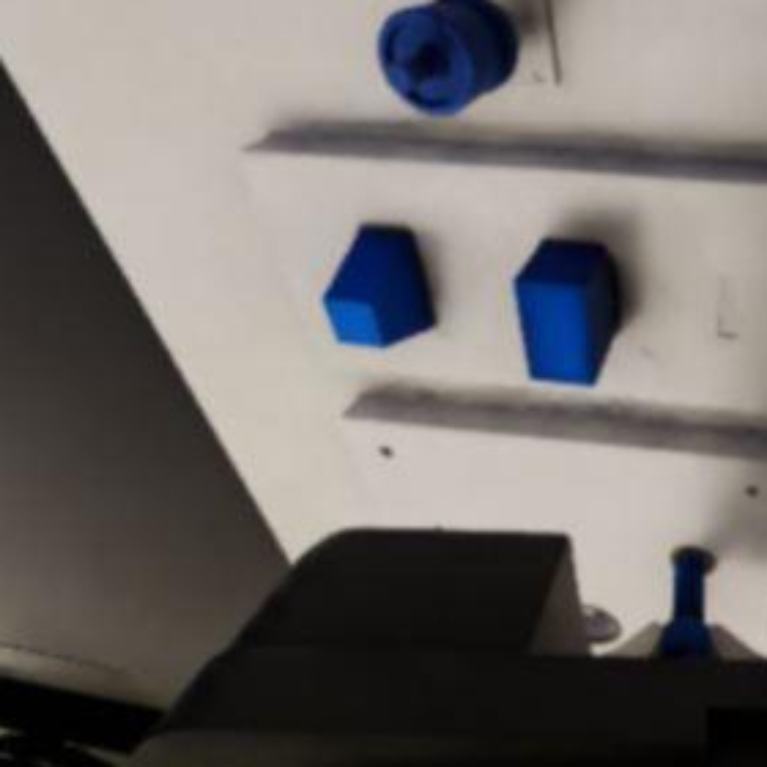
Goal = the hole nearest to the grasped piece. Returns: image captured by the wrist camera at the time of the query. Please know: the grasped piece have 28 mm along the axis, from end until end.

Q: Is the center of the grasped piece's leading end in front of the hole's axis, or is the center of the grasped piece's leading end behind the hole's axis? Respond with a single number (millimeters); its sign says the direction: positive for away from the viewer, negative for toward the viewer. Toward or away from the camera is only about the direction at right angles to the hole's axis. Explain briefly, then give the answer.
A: Leading end at [689, 565], hole at [693, 561]
Gap along the axis ≈ 1.6 mm
Pushed straight in, it lands at [690, 560]
Its miss has a component of 0.6 px toward the viewer
Scale that way ≈ 2.32 px/mm
Offset = 0.6 / 2.32 = 0.3 mm
Answer: -0.3
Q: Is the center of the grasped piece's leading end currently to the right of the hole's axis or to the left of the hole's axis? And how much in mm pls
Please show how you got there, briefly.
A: Leading end at [689, 565], hole at [693, 561]
Gap along the axis ≈ 1.6 mm
Pushed straight in, it lands at [690, 560]
Its miss has a component of 2.9 px to the left
Scale that way ≈ 3.84 px/mm
Offset = 2.9 / 3.84 = 0.8 mm
Answer: 0.8 mm left
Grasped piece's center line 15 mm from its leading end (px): [687, 615]
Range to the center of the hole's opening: 17.3 cm
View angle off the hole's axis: 56 degrees
